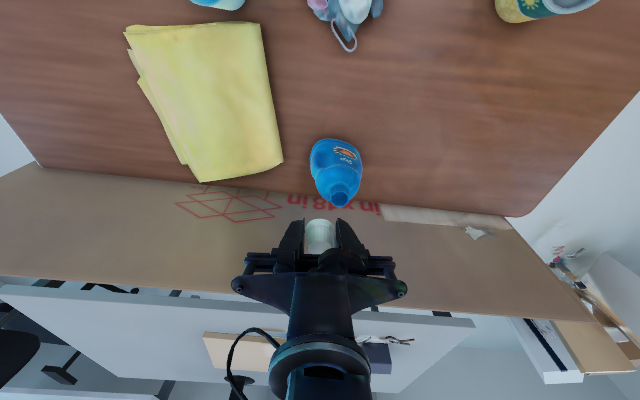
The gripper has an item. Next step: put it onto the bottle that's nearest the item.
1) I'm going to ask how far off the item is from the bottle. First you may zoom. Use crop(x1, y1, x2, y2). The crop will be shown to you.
crop(270, 170, 370, 270)
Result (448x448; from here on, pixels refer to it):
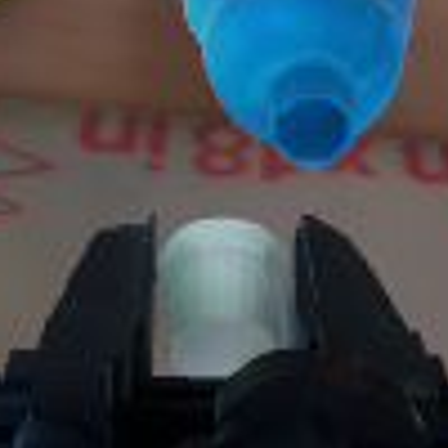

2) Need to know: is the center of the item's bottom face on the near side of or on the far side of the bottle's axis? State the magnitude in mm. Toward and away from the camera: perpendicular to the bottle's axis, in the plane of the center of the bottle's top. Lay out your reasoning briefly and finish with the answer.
Leading end at (223, 264), bottle at (313, 130)
Gap along the axis ≈ 36.0 mm
Pushed straight on, it lands at (227, 157)
Its miss has a component of 24.2 px to the far side
Scale that way ≈ 3.52 px/mm
Offset = 24.2 / 3.52 = 6.9 mm
Answer: far side, 6.9 mm
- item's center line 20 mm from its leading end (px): (223, 340)
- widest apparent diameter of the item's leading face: 129 px
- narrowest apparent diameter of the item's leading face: 93 px
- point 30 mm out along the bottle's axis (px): (321, 215)
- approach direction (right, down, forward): [0.02, -0.58, 0.82]
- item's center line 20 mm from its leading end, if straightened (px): (221, 339)
